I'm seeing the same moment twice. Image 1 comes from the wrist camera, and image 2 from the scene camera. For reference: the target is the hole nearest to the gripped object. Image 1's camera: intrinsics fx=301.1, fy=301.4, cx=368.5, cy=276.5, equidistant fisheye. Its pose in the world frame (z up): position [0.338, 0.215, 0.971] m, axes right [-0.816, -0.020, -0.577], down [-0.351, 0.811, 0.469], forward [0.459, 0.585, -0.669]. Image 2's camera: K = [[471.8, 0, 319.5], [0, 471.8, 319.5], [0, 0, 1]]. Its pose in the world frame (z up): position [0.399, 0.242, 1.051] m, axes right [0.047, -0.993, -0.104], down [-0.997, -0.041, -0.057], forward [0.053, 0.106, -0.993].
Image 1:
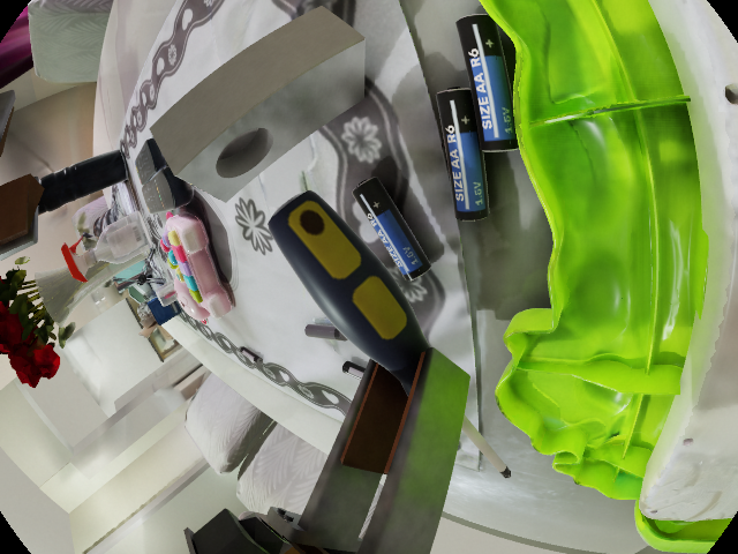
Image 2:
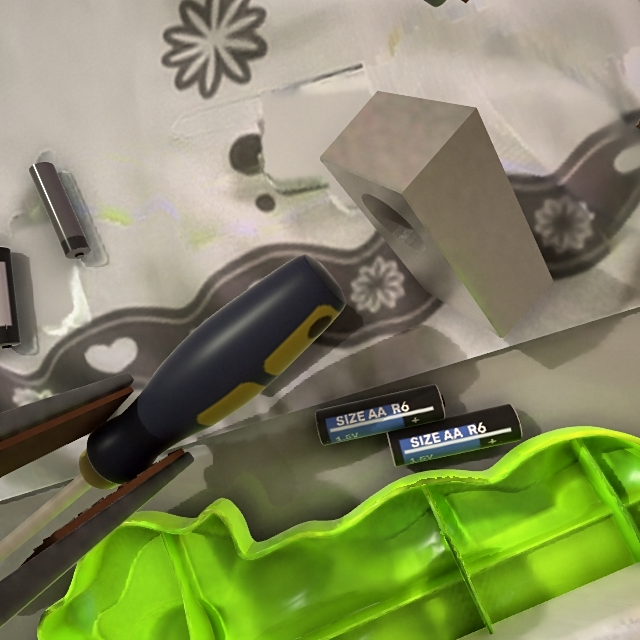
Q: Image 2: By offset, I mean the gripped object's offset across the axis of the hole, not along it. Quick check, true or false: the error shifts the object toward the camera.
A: False
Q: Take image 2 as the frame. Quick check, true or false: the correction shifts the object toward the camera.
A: True
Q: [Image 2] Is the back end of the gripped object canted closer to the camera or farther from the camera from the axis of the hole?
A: farther
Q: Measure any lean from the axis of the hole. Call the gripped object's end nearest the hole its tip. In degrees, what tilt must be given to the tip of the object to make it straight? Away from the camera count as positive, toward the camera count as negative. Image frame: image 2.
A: +10°
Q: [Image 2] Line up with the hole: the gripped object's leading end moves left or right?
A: right
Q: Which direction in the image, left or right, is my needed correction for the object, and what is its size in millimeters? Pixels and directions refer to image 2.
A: Right, 4 mm
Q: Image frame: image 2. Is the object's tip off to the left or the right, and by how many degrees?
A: The right, 9°
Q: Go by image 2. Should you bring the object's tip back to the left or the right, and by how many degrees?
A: The left, 9°
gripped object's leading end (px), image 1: [286, 203]
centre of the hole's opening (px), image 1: [245, 154]
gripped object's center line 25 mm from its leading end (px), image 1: [328, 257]
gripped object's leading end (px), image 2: [329, 275]
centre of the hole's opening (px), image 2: [393, 222]
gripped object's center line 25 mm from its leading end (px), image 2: [269, 325]
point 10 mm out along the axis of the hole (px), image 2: [370, 248]
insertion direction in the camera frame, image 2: [0.66, -0.75, -0.03]
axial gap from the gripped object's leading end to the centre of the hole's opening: 24 mm
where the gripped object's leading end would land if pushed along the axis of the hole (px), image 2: [380, 217]
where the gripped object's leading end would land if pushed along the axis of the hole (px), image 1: [252, 159]
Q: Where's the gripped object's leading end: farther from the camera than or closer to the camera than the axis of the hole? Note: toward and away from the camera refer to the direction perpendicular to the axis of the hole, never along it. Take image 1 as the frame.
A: farther
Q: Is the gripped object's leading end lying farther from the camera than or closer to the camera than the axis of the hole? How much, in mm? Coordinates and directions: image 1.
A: 7 mm farther
